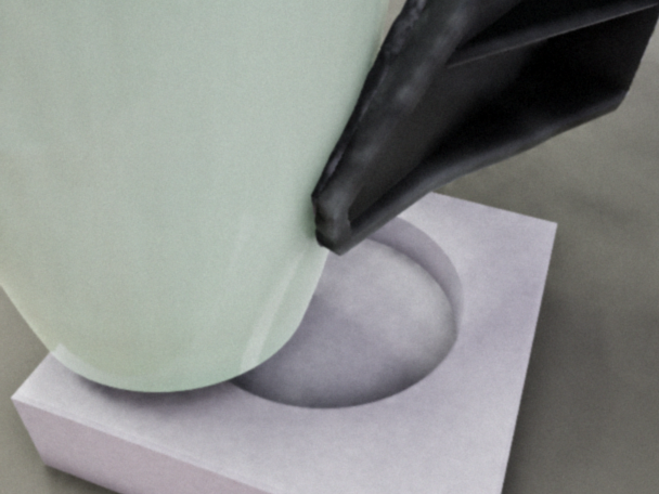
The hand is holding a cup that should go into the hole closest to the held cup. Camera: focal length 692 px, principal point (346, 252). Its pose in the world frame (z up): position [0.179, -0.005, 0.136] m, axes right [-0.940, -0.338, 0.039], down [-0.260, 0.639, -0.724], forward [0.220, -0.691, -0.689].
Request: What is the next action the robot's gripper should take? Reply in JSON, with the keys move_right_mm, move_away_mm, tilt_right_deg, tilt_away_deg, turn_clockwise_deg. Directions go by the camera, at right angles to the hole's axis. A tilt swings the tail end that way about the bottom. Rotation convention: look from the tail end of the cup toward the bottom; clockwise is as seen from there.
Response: {"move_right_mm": 31.5, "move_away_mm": 0.1, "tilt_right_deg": -3, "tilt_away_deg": -4, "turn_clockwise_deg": 0}
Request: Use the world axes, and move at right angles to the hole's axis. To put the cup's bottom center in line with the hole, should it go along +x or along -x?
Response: -x
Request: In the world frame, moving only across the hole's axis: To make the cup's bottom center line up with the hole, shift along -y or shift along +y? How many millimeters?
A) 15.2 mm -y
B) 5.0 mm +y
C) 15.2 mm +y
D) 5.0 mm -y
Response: A
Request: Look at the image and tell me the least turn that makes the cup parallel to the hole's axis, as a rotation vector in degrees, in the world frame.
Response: [-5, 1, 0]
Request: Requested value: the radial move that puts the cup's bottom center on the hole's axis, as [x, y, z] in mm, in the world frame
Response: [-27.6, -15.2, 0.0]
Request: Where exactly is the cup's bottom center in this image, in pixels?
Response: (177, 292)
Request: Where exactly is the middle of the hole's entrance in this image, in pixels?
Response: (324, 289)
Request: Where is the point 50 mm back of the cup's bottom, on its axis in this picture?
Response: (153, 71)
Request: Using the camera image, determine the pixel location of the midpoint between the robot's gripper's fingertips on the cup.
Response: (136, 90)
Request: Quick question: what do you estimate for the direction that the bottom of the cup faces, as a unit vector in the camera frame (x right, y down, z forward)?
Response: [-0.08, 0.77, 0.63]
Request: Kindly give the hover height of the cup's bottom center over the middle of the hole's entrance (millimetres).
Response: 3.0 mm
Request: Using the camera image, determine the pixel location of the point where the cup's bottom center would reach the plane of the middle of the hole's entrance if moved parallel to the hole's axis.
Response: (178, 302)
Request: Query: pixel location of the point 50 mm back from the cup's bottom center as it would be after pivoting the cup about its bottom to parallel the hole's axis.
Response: (136, 81)
